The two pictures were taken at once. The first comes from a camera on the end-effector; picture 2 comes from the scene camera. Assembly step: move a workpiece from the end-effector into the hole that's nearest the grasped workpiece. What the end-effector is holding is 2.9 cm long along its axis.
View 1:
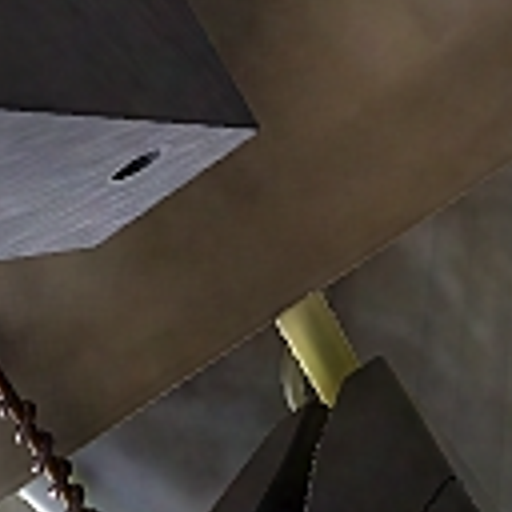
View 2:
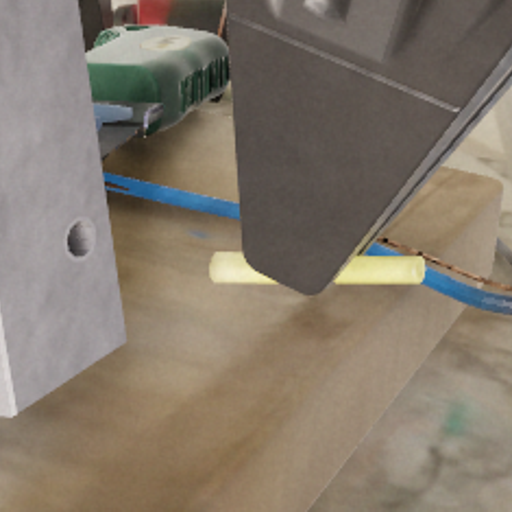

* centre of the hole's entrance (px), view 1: (138, 164)
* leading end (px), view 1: (297, 304)
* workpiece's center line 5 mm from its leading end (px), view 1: (327, 358)
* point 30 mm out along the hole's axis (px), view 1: (313, 494)
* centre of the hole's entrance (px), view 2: (80, 239)
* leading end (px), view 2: (217, 267)
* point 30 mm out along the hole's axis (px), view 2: (285, 244)
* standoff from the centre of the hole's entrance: 17.0 mm
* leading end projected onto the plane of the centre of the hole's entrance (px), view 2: (108, 263)
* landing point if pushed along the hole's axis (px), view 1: (202, 135)
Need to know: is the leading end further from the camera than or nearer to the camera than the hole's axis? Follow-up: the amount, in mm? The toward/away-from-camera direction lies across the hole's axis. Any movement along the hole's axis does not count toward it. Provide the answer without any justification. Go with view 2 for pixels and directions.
6.2 mm further
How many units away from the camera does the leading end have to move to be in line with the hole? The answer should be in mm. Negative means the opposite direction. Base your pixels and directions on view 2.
-6.2
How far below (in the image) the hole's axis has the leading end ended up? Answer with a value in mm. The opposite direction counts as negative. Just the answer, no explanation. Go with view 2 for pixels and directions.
3.1
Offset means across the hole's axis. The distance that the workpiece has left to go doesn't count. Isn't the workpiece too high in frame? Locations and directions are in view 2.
No
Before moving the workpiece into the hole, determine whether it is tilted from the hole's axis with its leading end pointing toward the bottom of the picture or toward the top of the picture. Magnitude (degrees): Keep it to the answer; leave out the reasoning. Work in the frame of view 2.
1° down
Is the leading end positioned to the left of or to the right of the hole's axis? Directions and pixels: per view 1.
right
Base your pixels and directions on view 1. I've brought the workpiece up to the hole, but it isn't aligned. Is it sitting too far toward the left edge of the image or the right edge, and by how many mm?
The right edge, 6.2 mm
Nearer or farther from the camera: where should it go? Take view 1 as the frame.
nearer
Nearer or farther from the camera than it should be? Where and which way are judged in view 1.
farther
